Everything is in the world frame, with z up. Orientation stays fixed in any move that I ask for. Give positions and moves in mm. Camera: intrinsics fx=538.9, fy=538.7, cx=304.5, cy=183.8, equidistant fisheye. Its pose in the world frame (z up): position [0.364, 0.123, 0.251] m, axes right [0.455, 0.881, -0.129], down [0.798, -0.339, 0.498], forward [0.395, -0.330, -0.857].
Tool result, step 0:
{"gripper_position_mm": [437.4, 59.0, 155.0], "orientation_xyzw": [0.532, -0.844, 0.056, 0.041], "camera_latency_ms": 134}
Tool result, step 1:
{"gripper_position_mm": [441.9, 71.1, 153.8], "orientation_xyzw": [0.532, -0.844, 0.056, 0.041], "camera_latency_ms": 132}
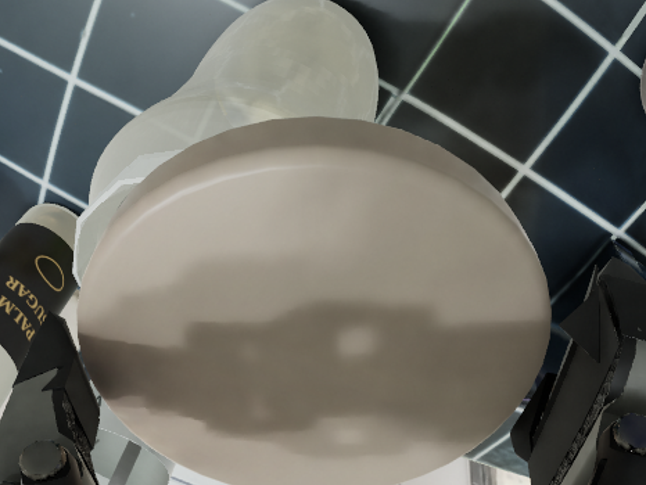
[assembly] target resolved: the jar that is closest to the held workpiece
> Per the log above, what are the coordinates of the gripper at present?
[441.9, 71.1, 153.8]
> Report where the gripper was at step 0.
[437.4, 59.0, 155.0]
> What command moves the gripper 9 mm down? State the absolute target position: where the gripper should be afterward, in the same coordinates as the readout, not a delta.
[441.9, 71.1, 144.8]
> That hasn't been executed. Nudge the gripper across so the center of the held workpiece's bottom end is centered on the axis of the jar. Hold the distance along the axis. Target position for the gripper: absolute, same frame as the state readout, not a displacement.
[432.4, 38.7, 153.8]
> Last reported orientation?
[0.532, -0.844, 0.056, 0.041]
